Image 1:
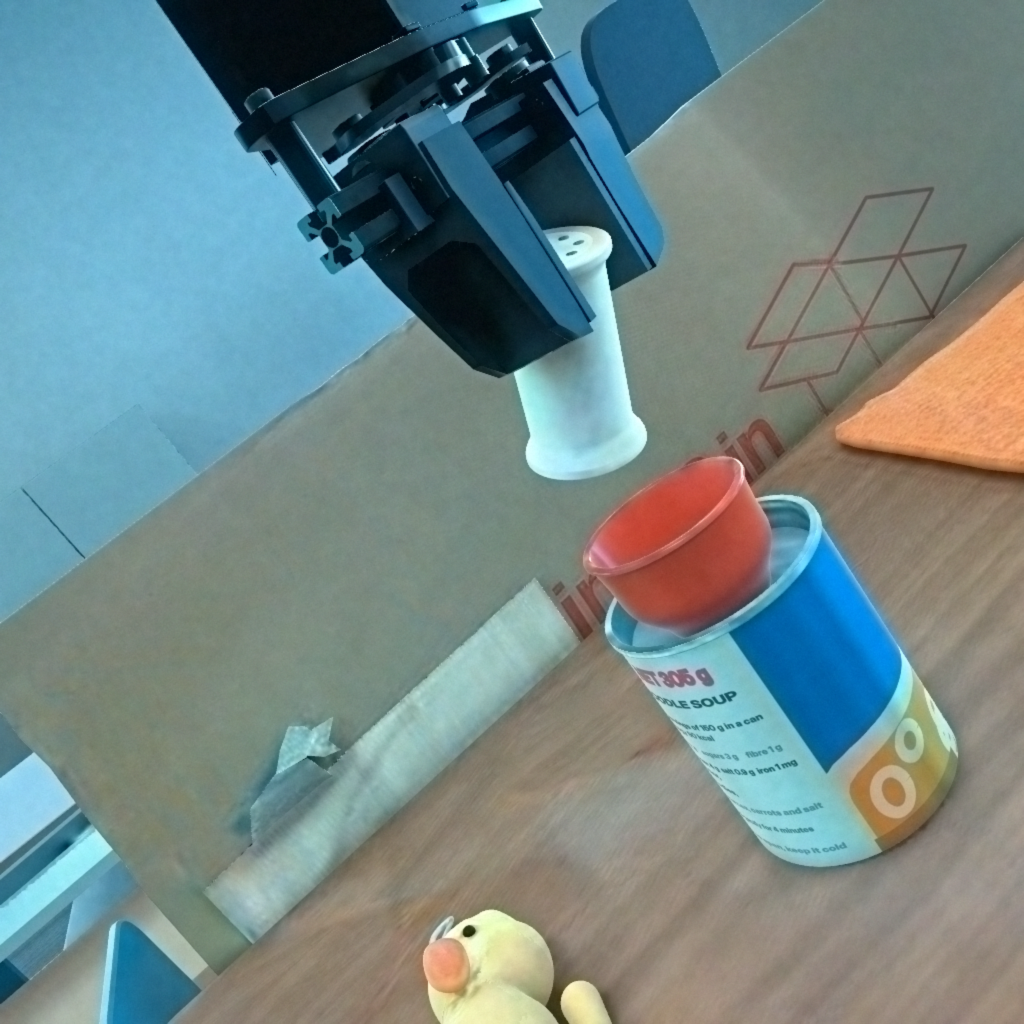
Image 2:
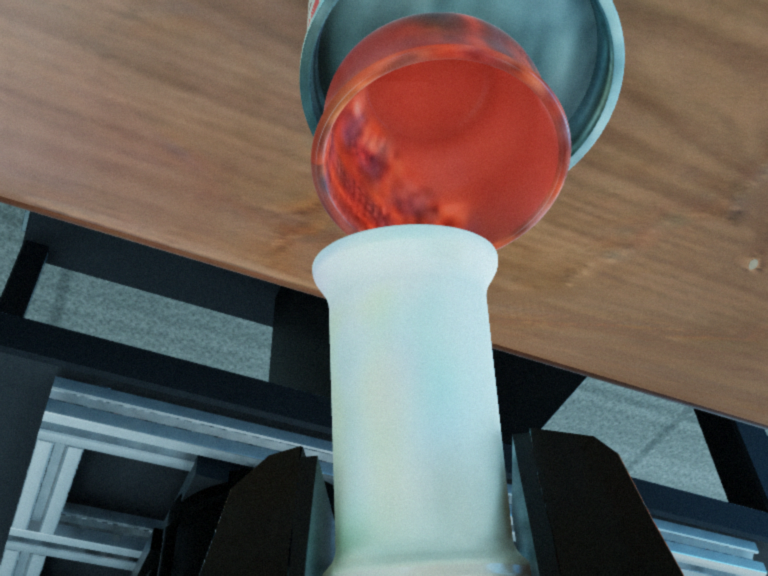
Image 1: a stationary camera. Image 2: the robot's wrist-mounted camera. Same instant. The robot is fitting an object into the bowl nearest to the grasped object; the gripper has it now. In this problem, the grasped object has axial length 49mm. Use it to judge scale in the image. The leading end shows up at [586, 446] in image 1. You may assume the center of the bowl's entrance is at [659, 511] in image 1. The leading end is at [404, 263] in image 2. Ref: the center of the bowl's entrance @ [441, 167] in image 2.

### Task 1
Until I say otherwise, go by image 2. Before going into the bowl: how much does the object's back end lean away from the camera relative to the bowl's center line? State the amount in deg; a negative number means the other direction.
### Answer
26

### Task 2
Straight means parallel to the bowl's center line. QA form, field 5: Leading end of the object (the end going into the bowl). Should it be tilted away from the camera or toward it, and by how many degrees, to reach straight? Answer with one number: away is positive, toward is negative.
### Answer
26°
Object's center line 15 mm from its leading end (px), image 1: [574, 391]
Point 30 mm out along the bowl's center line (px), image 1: [593, 416]
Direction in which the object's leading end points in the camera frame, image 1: [0.23, 0.81, 0.54]
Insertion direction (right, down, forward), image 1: [0.58, 0.78, 0.25]
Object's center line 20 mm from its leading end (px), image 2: [413, 385]
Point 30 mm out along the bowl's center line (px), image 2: [457, 278]
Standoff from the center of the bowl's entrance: 26 mm
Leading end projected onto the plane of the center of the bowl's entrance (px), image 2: [397, 168]
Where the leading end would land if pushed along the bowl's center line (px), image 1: [645, 530]

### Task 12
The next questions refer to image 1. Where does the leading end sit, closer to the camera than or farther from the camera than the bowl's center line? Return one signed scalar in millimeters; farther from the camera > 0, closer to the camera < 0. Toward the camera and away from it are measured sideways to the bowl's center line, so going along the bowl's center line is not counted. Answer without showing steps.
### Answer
-6
